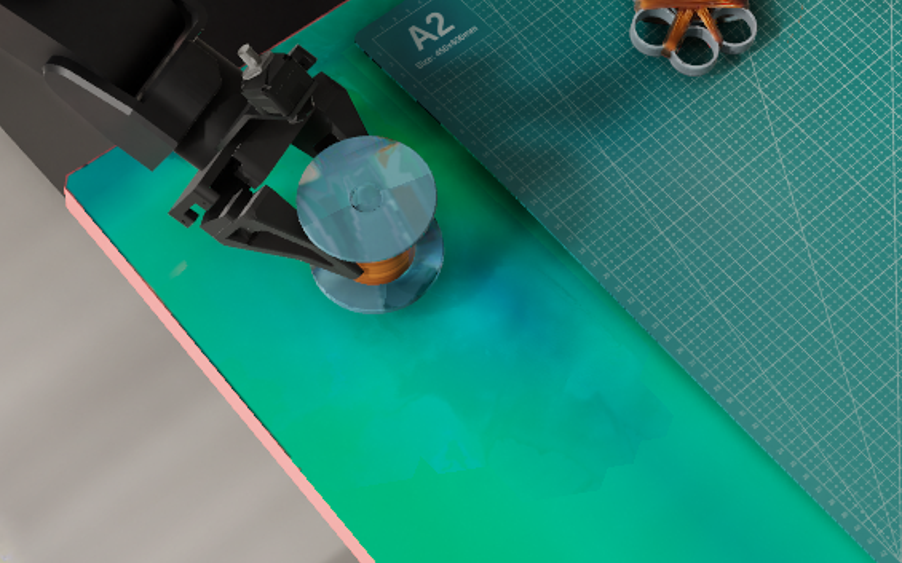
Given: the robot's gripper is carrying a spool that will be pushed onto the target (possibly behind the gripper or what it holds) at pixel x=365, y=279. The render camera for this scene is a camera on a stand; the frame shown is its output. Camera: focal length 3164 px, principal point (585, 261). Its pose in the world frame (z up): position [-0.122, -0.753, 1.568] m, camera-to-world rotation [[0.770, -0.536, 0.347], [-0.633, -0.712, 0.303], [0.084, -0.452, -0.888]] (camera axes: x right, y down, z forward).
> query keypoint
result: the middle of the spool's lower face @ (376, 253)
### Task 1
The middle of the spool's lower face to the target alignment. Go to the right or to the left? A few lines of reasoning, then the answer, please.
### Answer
Leading end at (376, 253), target at (365, 279)
Gap along the axis ≈ 21.6 mm
Pushed straight on, it lands at (375, 271)
Its miss has a component of 9.3 px to the right
Scale that way ≈ 1.81 px/mm
Offset = 9.3 / 1.81 = 5.1 mm
Answer: left
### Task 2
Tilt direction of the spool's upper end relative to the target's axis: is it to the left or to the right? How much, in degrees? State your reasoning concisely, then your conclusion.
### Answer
Leading end at (376, 253)
50 mm back along its center line: (369, 212)
If it were straight, that would be at (379, 210)
The difference has a component of 9.2 px to the left
At about 1.88 px/mm, that's 9.2 / 1.88 = 4.9 mm
Its upper end leans asin(4.9 / 50) = 6° that way, so its leading end points to the right
Answer: left, 6°
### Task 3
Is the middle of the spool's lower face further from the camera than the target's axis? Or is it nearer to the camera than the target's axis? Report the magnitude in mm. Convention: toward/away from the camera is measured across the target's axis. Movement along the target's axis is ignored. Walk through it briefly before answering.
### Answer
Leading end at (376, 253), target at (365, 279)
Gap along the axis ≈ 21.6 mm
Pushed straight on, it lands at (375, 271)
Its miss has a component of 8.8 px further from the camera
Scale that way ≈ 1.61 px/mm
Offset = 8.8 / 1.61 = 5.5 mm
Answer: further, 5.5 mm
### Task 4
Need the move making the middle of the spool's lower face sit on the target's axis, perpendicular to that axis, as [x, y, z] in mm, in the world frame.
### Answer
[-7.4, -0.8, 0.0]
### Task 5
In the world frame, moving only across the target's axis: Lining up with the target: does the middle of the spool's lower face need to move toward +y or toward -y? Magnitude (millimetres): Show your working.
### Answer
Move to the right ≈ -5.2 mm, along [0.76, -0.65, 0.00]
Move further from the camera ≈ -5.4 mm, along [0.65, 0.76, 0.00]
y: -5.2 × -0.65 + -5.4 × 0.76 = -0.7 mm
Answer: -y, 0.7 mm
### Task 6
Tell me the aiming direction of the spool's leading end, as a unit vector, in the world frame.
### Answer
[0.09, -0.05, -0.99]
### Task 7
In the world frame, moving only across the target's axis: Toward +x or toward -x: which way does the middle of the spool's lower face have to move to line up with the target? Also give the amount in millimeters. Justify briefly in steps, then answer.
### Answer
Move to the right ≈ -5.2 mm, along [0.76, -0.65, 0.00]
Move further from the camera ≈ -5.4 mm, along [0.65, 0.76, 0.00]
x: -5.2 × 0.76 + -5.4 × 0.65 = -7.5 mm
Answer: -x, 7.5 mm
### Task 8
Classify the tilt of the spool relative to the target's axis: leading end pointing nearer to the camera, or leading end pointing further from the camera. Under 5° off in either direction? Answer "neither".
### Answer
neither
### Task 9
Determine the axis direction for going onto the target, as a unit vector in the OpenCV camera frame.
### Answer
[-0.08, 0.45, 0.89]
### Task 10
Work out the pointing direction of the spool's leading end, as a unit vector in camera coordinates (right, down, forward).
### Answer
[0.01, 0.44, 0.90]
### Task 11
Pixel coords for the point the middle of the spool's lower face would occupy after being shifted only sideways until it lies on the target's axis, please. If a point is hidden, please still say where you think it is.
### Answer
(366, 261)
